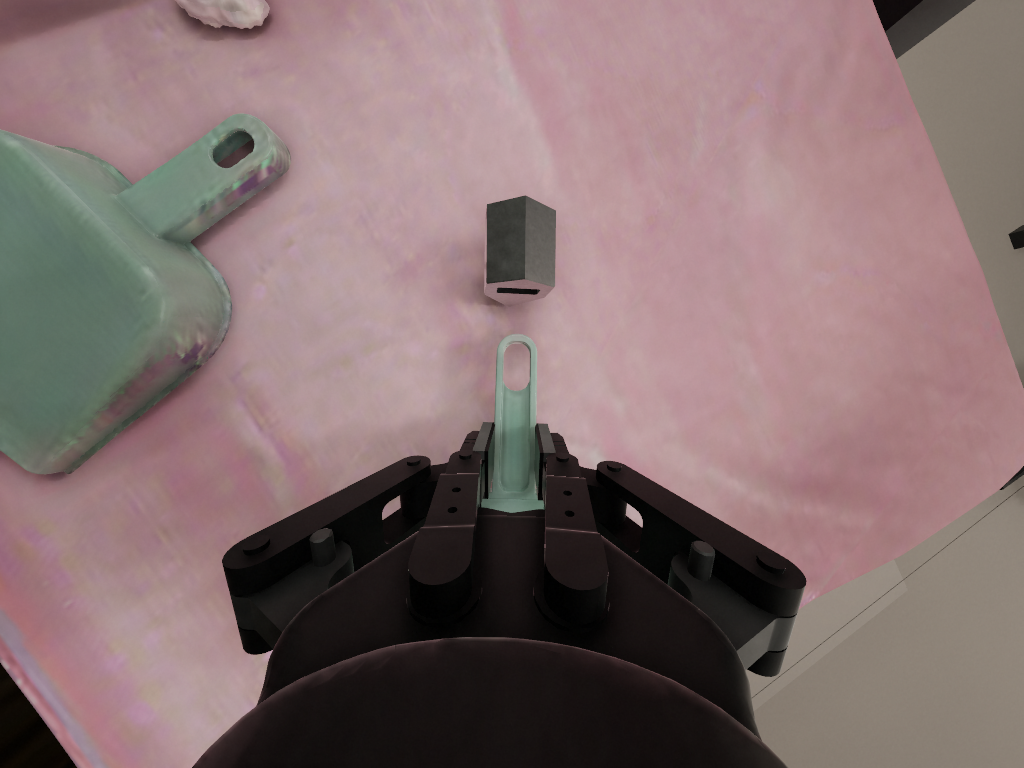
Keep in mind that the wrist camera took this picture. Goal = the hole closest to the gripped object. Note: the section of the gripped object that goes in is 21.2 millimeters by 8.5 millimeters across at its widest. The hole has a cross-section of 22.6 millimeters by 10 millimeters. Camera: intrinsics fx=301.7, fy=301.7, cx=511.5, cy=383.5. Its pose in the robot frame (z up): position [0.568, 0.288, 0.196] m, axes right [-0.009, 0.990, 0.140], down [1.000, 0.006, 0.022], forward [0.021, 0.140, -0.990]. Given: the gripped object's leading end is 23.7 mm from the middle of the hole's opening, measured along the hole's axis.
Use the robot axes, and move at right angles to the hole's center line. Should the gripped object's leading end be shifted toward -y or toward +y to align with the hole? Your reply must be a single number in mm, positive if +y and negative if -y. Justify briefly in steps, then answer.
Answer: Move to the right ≈ 0.2 mm, along [0.00, 0.99, 0.16]
Move away from the viewer ≈ 3.4 mm, along [0.00, 0.16, -0.99]
y: 0.2 × 0.99 + 3.4 × 0.16 = 0.7 mm
So: 0.7

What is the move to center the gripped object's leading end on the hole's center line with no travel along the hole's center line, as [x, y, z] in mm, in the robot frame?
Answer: [0.0, 0.7, -3.3]

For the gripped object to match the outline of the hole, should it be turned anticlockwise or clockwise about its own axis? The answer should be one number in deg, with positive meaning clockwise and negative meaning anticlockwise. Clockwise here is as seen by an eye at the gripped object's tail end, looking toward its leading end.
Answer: 9

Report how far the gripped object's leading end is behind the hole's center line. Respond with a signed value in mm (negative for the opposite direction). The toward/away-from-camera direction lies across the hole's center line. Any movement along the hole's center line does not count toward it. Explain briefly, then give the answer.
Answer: Leading end at (517, 334), hole at (518, 291)
Gap along the axis ≈ 23.7 mm
Pushed straight in, it lands at (517, 289)
Its miss has a component of 1.9 px toward the viewer
Scale that way ≈ 0.55 px/mm
Offset = 1.9 / 0.55 = 3.5 mm
So: -3.5

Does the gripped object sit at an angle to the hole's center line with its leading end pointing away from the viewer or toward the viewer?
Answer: away

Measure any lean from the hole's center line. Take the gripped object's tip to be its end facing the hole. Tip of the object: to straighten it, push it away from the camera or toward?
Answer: Toward

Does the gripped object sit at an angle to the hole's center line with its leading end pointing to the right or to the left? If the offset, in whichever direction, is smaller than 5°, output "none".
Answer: none

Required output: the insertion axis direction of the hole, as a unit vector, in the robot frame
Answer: [-1.00, 0.00, 0.00]

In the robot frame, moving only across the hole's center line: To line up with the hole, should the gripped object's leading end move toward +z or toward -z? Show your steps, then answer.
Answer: Move to the right ≈ 0.2 mm, along [0.00, 0.99, 0.16]
Move away from the viewer ≈ 3.4 mm, along [0.00, 0.16, -0.99]
z: 0.2 × 0.16 + 3.4 × -0.99 = -3.3 mm
So: -z
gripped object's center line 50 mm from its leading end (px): (515, 430)
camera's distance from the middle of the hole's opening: 16.8 cm
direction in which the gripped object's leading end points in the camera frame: [0.02, -1.00, 0.02]
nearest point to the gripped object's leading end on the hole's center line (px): (517, 335)
